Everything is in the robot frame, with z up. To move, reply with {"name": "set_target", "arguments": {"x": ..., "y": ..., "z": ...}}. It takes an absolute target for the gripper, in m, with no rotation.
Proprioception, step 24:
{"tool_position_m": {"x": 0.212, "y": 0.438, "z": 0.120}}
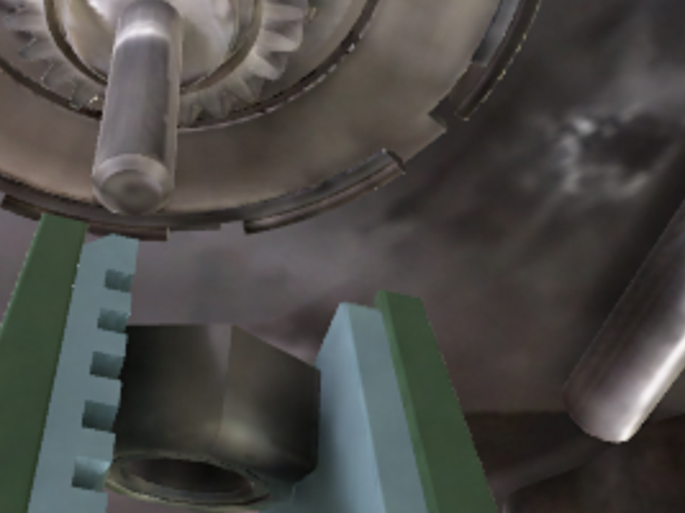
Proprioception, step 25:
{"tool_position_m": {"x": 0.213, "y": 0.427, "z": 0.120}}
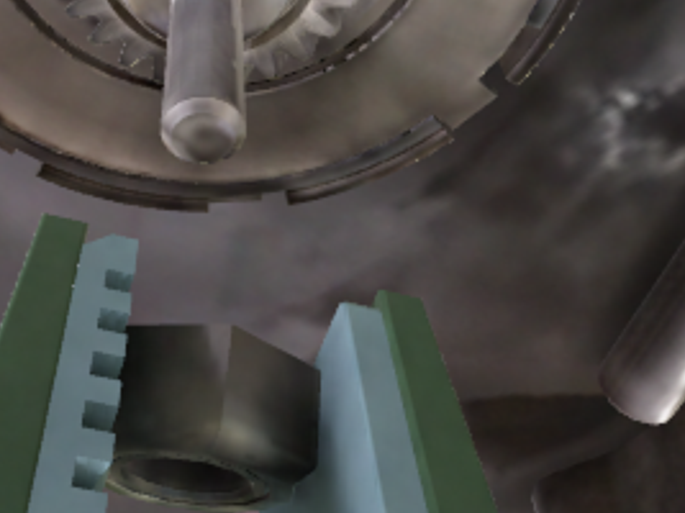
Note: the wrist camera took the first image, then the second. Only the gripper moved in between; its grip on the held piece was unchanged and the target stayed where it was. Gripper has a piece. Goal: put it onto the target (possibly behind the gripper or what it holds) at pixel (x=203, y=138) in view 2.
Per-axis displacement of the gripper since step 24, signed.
{"x": 0.001, "y": -0.011, "z": 0.000}
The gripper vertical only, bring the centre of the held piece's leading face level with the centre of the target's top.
{"name": "set_target", "arguments": {"x": 0.213, "y": 0.427, "z": 0.091}}
